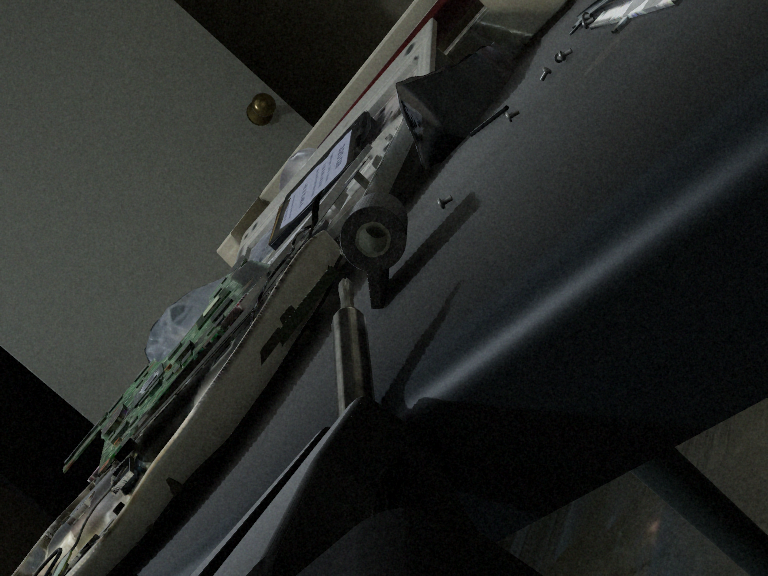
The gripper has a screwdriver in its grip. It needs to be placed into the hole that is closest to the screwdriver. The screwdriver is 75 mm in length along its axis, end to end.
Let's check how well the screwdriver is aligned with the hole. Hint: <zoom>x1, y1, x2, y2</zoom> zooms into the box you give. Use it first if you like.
<zoom>260, 170, 450, 360</zoom>
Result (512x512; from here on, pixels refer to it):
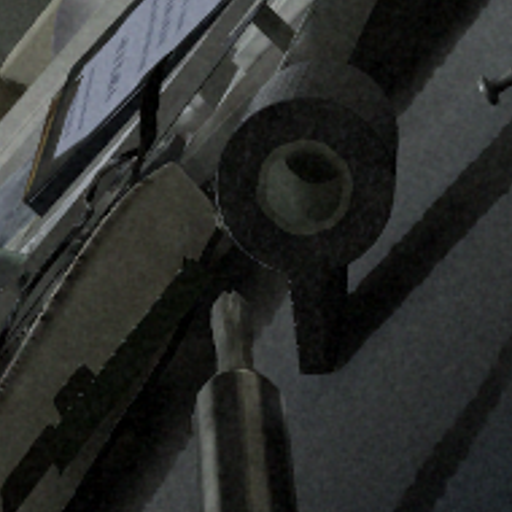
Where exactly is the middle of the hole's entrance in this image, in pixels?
(304, 187)
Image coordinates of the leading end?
(229, 296)
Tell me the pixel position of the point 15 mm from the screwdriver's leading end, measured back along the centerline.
(239, 408)
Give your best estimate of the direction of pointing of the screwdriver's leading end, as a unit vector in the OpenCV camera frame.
[-0.08, -0.57, 0.82]
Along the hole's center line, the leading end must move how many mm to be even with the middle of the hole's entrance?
Can't tell exactly when looking along the axis: probably 41 to 69 mm. A side view would help.
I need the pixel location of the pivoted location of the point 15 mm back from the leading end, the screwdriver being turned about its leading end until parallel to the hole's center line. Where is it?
(214, 332)
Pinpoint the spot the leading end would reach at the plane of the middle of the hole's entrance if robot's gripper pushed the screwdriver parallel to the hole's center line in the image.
(275, 186)
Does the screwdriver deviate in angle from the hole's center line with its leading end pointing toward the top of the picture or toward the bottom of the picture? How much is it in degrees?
24 degrees up
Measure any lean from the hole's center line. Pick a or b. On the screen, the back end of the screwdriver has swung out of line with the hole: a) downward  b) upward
a
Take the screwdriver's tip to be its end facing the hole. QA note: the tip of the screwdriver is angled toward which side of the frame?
Left
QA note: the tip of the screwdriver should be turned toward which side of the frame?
Right
